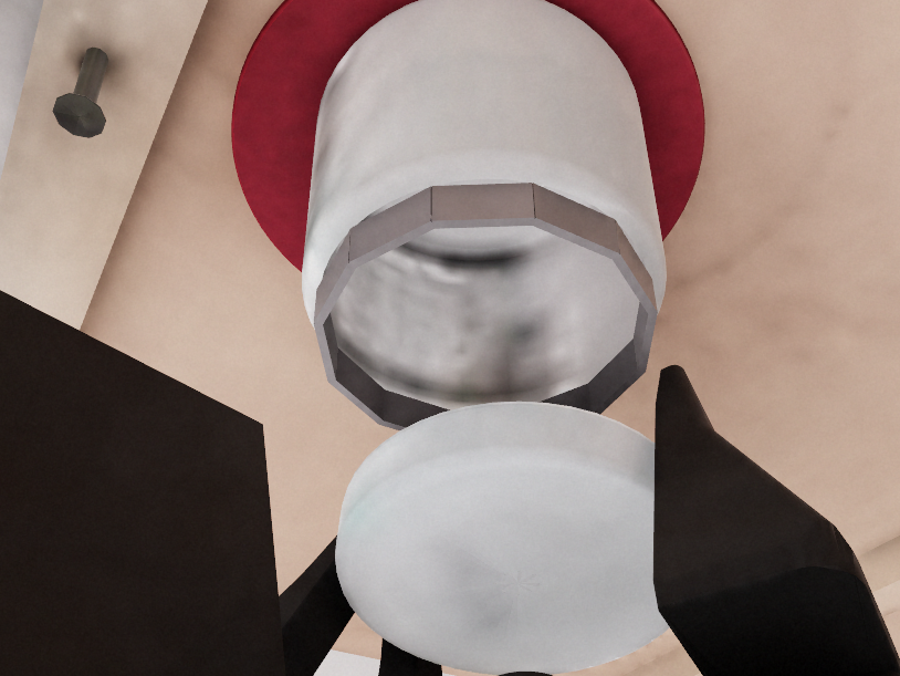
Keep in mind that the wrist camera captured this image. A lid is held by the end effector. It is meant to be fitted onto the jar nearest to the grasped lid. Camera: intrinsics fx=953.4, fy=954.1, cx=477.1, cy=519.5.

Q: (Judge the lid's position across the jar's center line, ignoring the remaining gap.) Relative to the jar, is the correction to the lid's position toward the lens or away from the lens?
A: Toward the lens

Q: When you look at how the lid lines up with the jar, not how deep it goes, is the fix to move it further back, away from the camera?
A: No

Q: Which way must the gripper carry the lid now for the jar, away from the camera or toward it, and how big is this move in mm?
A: Toward the camera, 26.1 mm.

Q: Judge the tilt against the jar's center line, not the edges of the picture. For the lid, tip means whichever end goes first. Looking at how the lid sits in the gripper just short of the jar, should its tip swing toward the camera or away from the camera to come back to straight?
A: Its tip should swing 10.2° toward the camera.

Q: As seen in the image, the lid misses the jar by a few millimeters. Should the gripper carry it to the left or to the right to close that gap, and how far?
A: To the left, 4.0 mm

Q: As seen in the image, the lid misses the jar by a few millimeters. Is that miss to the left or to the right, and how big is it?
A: To the right, 4.0 mm

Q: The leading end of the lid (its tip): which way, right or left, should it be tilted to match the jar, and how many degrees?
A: Left, 2.6°

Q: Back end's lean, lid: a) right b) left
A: b
